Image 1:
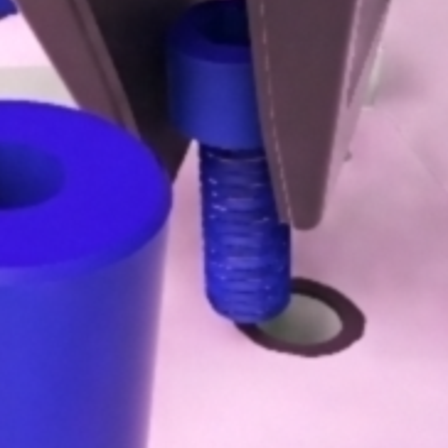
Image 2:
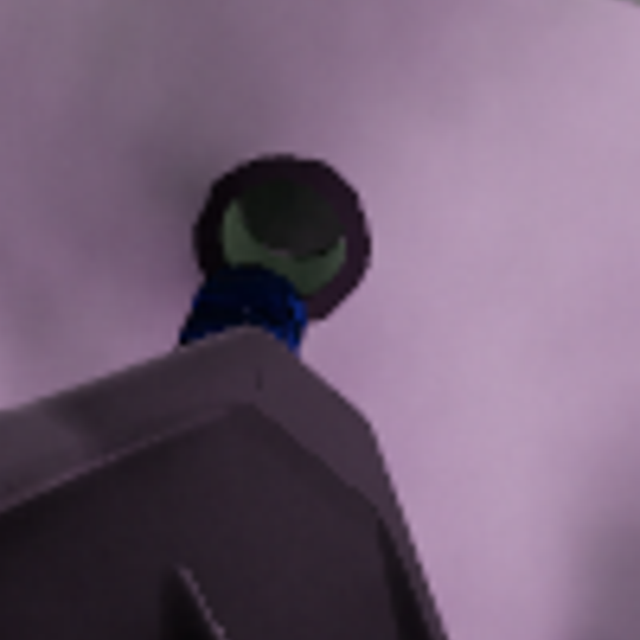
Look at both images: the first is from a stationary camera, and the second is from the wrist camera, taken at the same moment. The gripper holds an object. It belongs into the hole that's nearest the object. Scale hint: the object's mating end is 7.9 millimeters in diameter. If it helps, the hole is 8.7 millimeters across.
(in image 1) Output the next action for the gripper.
Tilt the object's rear end 7° right and 4° away from the camera, pivoting on its leading end. Move the object 4.7 mm right and 1.4 mm away from the camera. Then slide it straight in.
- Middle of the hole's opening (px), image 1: (296, 315)
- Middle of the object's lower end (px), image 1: (248, 295)
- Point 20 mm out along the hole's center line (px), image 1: (330, 130)
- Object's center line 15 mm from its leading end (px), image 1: (244, 161)
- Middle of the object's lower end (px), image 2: (250, 313)
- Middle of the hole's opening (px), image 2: (282, 241)
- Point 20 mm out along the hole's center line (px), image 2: (244, 347)
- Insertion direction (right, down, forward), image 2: [0.21, -0.17, 0.96]
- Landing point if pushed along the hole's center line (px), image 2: (254, 301)
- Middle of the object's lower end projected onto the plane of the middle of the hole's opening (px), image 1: (245, 315)
